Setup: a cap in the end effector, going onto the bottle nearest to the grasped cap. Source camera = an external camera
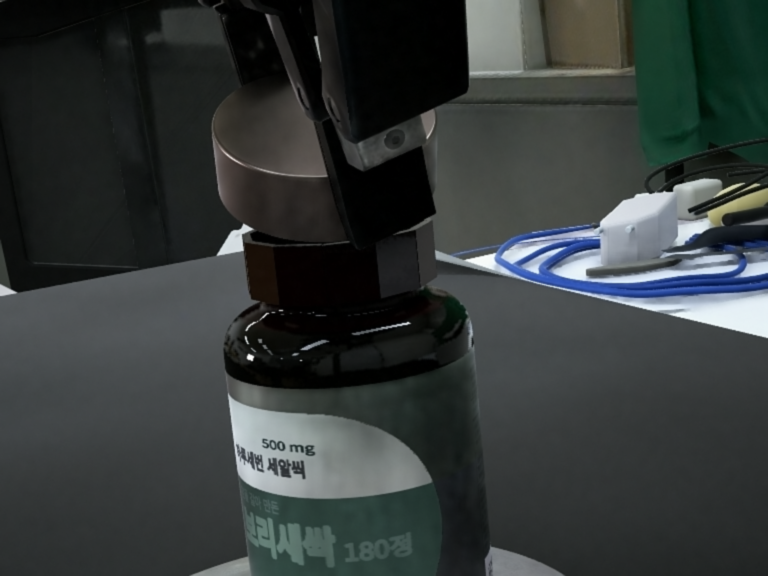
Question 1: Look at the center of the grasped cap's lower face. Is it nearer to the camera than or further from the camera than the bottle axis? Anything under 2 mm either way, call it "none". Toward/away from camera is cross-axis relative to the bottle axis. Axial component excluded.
none
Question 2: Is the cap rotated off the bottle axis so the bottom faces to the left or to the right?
Left
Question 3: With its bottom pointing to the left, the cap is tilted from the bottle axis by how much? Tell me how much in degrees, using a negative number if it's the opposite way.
2.6
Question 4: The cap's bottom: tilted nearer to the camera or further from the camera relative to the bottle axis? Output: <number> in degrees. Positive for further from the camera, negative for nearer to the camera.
24.7
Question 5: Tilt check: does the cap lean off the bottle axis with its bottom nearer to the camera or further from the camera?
Further
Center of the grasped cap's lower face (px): (327, 180)
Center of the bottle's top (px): (336, 226)
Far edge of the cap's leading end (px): (324, 125)
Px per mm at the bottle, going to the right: 4.0
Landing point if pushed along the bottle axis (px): (332, 227)
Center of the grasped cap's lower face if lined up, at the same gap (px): (331, 180)
